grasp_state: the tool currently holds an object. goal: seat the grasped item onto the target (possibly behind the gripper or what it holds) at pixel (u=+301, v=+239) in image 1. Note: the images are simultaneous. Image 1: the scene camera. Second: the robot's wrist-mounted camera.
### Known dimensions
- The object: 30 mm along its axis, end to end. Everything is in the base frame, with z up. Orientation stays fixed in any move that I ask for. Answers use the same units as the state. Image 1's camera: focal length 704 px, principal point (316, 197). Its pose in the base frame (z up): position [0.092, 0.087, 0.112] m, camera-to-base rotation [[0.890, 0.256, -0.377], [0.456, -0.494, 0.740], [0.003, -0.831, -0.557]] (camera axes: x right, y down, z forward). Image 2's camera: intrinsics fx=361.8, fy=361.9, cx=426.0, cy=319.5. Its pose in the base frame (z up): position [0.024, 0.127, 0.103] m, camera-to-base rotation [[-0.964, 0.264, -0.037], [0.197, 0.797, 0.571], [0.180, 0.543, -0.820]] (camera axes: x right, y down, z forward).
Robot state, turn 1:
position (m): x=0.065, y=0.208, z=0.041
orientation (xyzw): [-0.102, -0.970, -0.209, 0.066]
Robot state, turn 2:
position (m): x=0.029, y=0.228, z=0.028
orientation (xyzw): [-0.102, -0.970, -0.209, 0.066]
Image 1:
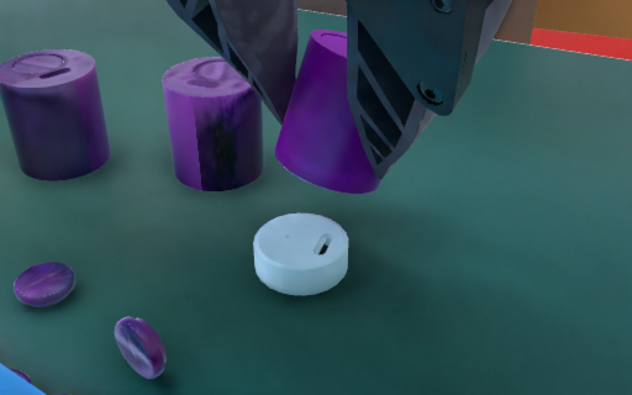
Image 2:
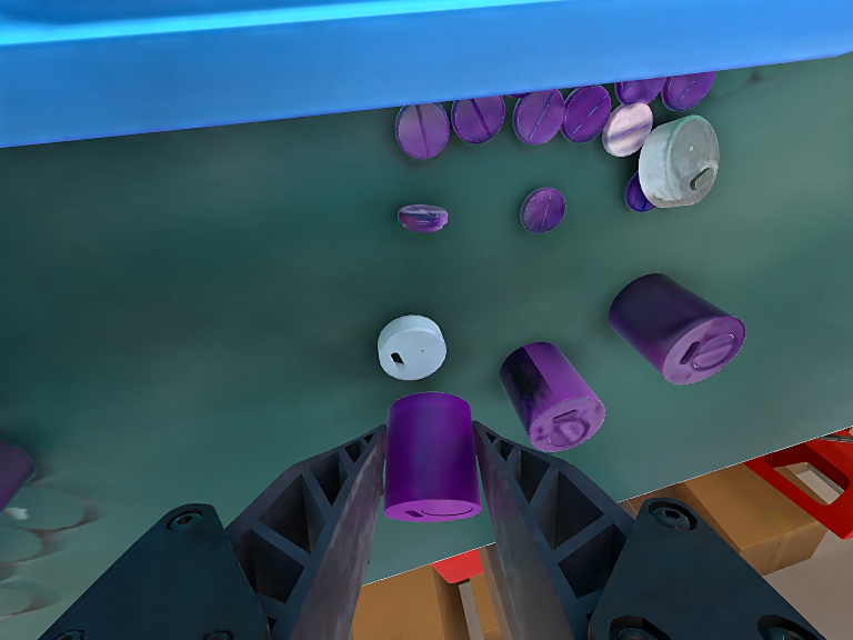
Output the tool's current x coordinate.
0.029
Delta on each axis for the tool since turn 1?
x=-0.036, y=0.020, z=-0.013
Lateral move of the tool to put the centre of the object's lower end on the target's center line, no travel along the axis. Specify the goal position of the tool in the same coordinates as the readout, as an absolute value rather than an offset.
x=0.029, y=0.214, z=0.028
